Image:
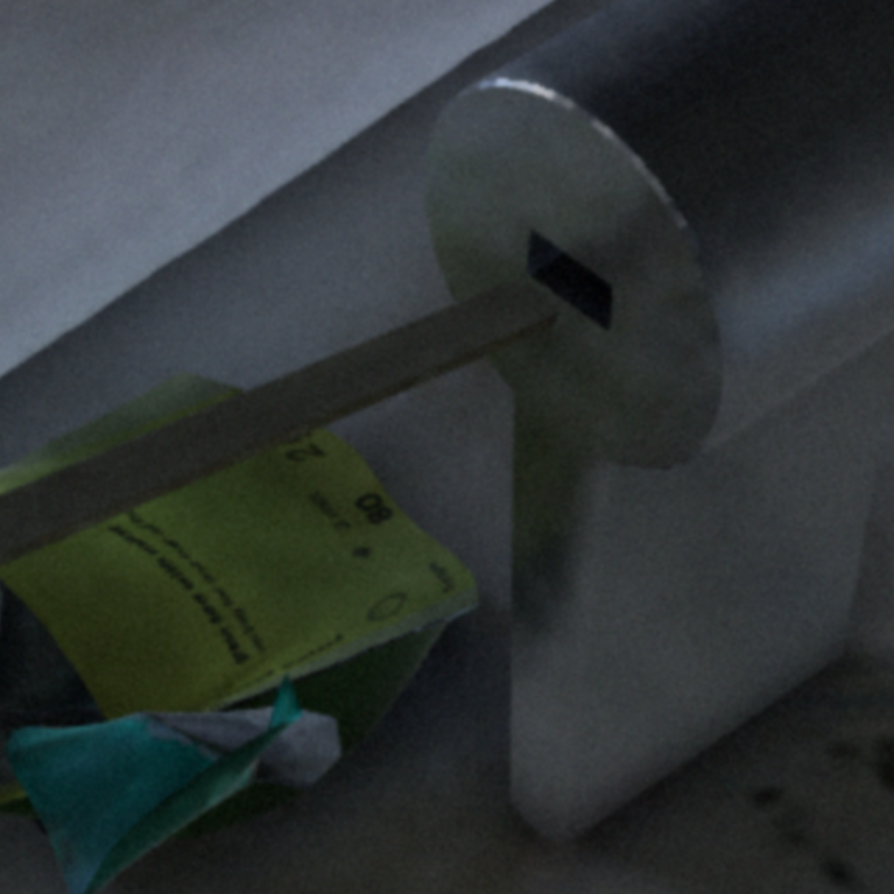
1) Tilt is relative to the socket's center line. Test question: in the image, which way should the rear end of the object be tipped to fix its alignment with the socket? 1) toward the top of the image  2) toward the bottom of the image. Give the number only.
2
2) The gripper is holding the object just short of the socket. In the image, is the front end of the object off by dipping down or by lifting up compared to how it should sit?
down
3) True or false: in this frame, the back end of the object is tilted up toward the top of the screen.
True
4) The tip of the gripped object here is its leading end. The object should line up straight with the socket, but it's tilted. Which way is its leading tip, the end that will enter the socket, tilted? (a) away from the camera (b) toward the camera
a
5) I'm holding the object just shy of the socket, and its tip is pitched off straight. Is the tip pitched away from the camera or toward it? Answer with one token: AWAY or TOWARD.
AWAY
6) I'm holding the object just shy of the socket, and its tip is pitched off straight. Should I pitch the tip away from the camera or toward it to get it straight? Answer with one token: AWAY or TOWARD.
TOWARD
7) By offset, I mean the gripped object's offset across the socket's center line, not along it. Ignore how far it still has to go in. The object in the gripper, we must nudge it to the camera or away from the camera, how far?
To the camera, 3.0 mm.
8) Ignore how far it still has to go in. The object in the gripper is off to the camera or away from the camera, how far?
Away from the camera, 3.0 mm.
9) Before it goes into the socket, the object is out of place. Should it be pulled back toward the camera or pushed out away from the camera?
Pulled back
